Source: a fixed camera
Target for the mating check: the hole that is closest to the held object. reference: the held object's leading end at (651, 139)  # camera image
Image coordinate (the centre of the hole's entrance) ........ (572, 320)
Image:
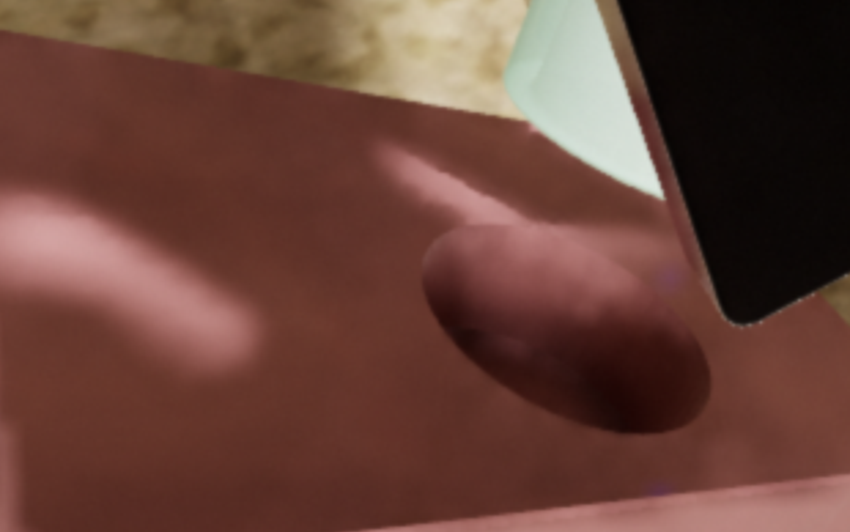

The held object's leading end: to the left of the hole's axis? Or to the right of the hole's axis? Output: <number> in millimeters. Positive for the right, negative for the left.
-1.5

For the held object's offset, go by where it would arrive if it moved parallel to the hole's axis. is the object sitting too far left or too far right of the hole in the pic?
too far left
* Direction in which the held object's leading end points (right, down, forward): [-0.40, 0.85, 0.34]

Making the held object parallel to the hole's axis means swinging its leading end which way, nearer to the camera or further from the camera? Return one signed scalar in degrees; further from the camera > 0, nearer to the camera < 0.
3

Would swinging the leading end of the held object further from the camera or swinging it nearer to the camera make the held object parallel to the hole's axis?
Further
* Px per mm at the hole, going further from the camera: 6.1
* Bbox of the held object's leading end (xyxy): [499, 63, 795, 225]
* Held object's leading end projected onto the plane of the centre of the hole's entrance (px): (553, 316)

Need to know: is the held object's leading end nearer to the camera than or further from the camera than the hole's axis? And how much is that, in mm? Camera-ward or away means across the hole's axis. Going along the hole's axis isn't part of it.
Nearer, 0.9 mm

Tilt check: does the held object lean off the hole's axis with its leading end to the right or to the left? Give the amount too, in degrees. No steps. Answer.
Right, 4 deg

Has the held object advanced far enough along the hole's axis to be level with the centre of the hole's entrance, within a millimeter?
No
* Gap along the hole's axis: 17.7 mm
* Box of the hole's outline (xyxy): [421, 223, 711, 434]
